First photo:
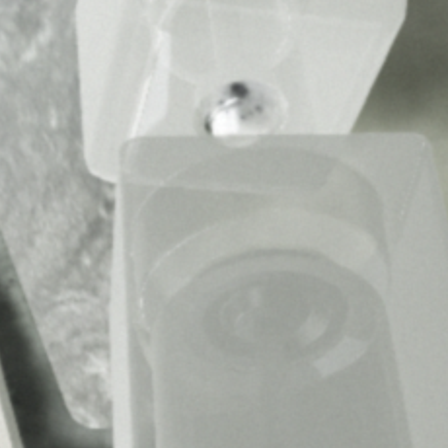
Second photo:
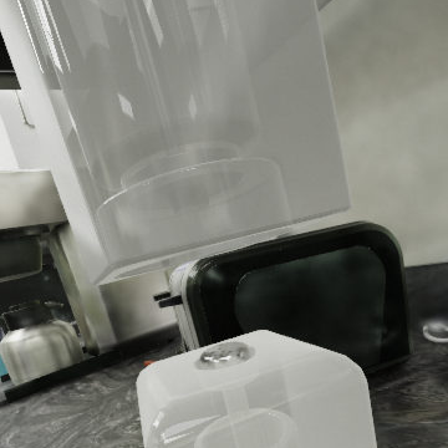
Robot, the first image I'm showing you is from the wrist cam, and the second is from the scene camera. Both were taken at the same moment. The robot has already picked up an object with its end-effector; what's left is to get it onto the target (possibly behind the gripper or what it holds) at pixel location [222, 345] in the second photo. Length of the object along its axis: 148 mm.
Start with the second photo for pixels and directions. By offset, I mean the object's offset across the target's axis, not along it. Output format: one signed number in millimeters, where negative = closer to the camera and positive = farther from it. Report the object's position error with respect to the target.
-2
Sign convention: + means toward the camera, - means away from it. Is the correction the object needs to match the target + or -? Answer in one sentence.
The correction is -.
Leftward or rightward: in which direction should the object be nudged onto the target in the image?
Leftward
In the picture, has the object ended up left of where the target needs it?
No
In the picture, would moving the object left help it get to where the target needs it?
Yes
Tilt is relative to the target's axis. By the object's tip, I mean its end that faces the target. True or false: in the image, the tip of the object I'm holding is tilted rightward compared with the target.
True
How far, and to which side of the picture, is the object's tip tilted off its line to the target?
2° to the right
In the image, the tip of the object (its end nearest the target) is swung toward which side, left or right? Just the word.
right
